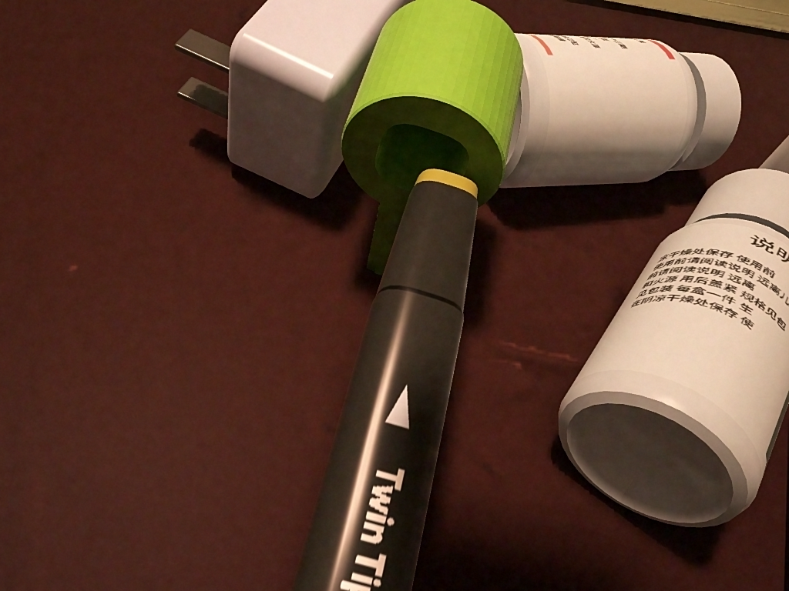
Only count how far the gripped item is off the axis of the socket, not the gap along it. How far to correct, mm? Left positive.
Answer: 5.4 mm
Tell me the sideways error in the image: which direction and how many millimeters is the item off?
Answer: Right, 5.4 mm
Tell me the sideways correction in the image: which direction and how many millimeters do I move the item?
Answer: Left, 5.4 mm
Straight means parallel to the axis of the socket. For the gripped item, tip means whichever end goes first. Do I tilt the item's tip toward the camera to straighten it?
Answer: No.
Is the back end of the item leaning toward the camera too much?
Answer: No
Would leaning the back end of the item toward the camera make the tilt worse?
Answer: No
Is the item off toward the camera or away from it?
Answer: away
